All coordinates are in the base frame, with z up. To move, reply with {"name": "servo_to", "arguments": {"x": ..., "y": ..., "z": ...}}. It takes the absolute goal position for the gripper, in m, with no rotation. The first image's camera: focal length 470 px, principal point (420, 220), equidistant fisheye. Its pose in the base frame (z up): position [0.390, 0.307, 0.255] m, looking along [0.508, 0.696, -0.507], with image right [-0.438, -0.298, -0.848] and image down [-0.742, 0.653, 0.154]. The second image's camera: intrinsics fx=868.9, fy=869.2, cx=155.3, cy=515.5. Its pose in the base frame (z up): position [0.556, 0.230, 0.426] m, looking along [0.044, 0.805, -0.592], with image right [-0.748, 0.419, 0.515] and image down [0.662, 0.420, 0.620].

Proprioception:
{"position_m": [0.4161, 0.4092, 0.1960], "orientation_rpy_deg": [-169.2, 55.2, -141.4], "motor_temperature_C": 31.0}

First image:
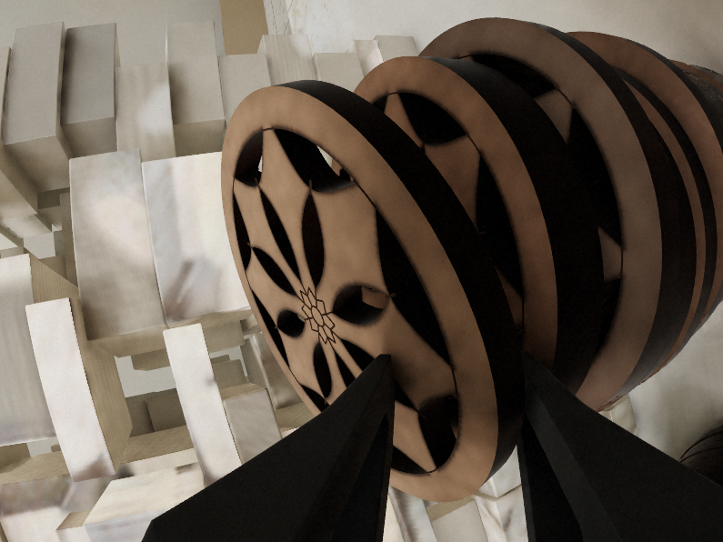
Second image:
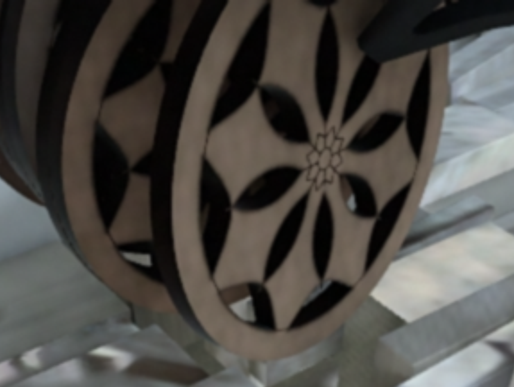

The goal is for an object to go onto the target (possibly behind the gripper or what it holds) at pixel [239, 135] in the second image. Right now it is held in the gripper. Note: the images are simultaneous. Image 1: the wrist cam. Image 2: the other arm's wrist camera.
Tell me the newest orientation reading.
[-169.2, 55.2, -141.4]
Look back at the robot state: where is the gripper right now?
[0.4161, 0.4092, 0.1960]
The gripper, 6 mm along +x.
{"name": "servo_to", "arguments": {"x": 0.4221, "y": 0.4092, "z": 0.1960}}
